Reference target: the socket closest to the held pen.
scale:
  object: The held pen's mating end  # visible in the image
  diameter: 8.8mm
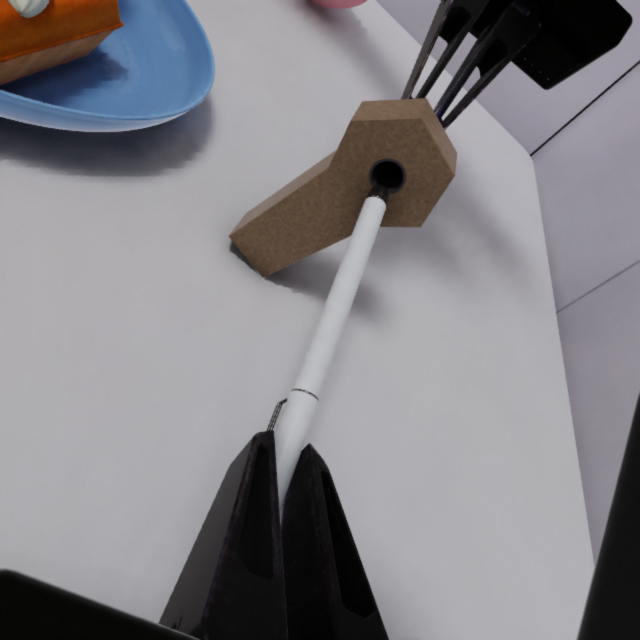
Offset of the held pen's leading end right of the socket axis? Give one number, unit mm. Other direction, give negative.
-0.8
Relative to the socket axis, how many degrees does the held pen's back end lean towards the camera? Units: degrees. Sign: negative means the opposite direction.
-21
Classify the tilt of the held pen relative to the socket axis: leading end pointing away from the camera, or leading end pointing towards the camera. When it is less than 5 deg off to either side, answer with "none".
towards
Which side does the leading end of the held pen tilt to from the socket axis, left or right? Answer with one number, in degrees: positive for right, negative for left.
1
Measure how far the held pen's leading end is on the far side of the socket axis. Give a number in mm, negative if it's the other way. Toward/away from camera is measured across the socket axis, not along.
3.1
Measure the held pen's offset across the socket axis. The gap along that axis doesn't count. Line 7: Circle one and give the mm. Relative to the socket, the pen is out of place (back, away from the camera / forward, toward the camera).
Back, away from the camera, 3.1 mm
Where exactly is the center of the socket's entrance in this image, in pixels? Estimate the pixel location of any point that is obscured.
(387, 176)
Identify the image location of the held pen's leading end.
(381, 188)
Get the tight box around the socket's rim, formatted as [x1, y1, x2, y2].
[371, 161, 403, 191]
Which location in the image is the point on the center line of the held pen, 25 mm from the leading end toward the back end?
(363, 235)
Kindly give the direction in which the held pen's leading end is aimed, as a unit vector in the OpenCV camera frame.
[0.31, -0.82, 0.48]
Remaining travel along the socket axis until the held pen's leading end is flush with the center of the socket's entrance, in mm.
5.0 mm
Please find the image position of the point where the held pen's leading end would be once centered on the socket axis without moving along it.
(385, 181)
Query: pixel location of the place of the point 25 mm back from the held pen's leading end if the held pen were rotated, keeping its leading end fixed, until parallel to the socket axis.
(370, 217)
